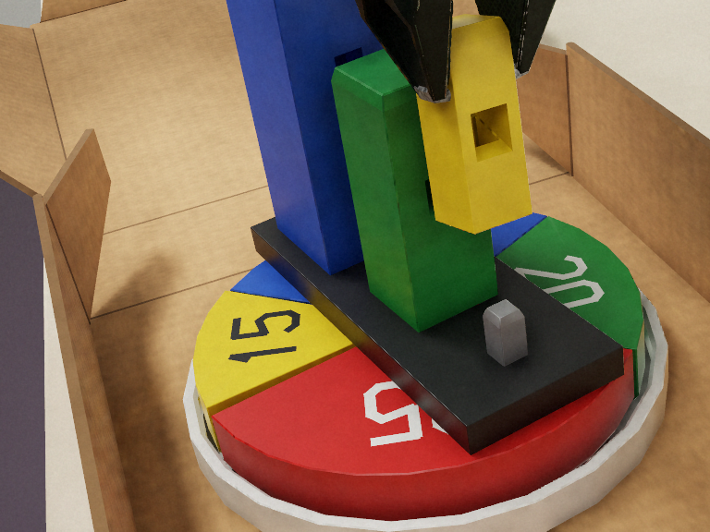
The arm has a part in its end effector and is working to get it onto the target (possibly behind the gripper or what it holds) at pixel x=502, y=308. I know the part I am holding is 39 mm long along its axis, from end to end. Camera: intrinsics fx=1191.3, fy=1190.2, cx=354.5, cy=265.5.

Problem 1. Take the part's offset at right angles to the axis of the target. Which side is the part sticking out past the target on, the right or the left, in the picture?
left
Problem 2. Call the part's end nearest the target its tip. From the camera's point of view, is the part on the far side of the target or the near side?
The near side
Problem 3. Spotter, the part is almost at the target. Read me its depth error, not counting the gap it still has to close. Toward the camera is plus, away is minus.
+1.8 mm
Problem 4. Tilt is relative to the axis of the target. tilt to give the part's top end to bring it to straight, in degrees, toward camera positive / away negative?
+13°
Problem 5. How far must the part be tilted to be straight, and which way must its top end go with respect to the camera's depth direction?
13 degrees, top end toward the camera
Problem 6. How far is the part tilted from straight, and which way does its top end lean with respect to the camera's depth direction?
13 degrees, top end away from the camera
